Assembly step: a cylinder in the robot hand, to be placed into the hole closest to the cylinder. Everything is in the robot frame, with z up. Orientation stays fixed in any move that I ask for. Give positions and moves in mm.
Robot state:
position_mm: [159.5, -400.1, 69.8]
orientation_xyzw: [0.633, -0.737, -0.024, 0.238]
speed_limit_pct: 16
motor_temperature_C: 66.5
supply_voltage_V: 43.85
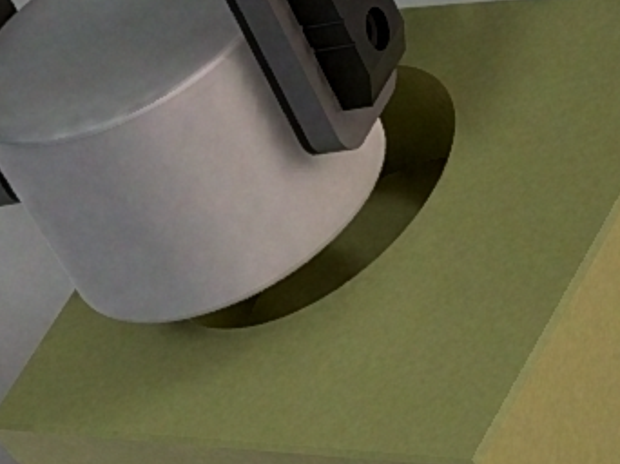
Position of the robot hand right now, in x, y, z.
[159.5, -400.1, 69.8]

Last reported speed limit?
16%
